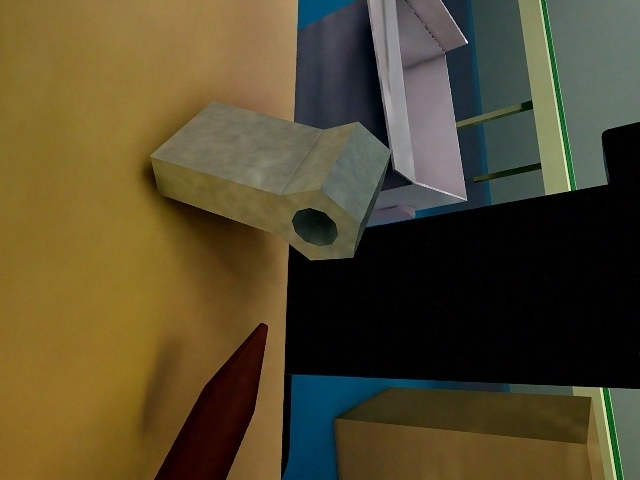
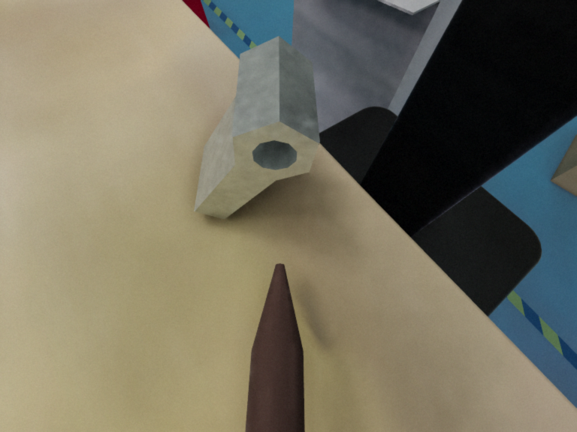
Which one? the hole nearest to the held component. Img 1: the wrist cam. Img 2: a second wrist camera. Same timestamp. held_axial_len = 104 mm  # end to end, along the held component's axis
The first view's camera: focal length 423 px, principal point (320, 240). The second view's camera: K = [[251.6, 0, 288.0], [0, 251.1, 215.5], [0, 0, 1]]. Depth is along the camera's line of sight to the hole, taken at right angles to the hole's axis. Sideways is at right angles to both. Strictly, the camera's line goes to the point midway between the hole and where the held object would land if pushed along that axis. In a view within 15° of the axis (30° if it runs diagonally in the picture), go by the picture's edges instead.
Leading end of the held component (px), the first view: (263, 326)
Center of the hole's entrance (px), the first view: (314, 227)
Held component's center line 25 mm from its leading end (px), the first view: (205, 447)
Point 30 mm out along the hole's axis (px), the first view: (263, 324)
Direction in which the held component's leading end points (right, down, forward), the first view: [0.27, -0.62, 0.74]
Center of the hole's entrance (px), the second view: (274, 156)
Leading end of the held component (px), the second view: (280, 265)
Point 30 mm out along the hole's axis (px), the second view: (274, 266)
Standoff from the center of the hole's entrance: 29.5 mm
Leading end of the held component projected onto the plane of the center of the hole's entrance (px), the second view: (279, 158)
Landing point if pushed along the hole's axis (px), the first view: (313, 232)
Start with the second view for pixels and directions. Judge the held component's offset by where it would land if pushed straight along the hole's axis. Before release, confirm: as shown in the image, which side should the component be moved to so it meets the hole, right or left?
Left
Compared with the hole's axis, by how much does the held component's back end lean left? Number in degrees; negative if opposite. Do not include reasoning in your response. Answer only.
2
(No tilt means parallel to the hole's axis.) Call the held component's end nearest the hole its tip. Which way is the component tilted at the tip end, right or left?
Right
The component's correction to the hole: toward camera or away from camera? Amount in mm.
Toward camera, 1.1 mm.
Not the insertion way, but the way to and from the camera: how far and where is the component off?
1.1 mm too far from the camera
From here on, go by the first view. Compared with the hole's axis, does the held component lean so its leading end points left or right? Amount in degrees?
Left, 2°
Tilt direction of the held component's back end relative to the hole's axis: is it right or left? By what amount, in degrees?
Right, 2°
